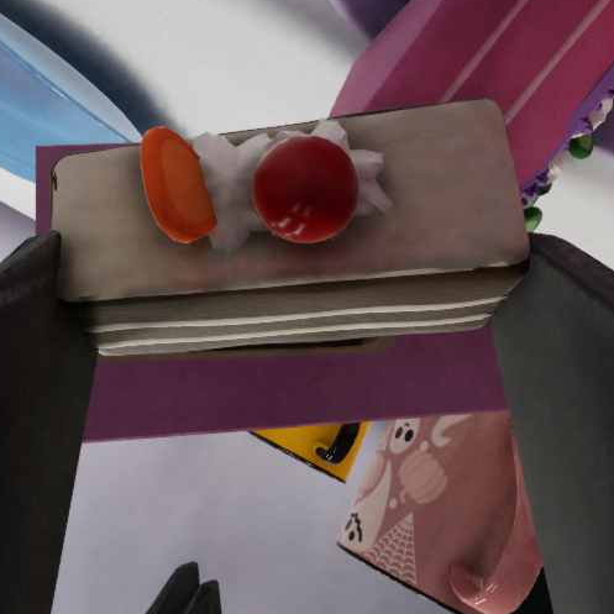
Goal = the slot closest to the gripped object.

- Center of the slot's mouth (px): (241, 293)
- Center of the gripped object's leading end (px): (284, 271)
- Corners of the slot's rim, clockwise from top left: (101, 240), (370, 228), (380, 343), (103, 361)
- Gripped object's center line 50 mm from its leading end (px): (286, 158)
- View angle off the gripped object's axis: 16°

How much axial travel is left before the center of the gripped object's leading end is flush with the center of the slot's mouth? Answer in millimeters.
Can't tell exactly from nearly end-on: probably 54 to 78 mm. A look from the side would help.
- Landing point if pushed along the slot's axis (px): (249, 311)

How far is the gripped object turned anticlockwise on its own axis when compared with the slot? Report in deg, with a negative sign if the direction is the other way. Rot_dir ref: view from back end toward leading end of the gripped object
1

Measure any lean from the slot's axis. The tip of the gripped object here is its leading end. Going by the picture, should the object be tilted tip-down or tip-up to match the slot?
tip-up

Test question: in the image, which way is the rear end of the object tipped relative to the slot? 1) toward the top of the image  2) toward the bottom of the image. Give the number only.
1

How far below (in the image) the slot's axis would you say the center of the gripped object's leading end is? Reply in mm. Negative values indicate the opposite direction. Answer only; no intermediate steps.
4

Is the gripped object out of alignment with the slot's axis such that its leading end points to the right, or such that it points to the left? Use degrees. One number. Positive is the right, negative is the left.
7

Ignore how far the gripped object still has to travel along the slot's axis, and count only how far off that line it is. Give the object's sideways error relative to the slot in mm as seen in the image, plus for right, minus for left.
+2 mm

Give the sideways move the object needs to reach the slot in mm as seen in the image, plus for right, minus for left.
-2 mm
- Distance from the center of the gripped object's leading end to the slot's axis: 5 mm
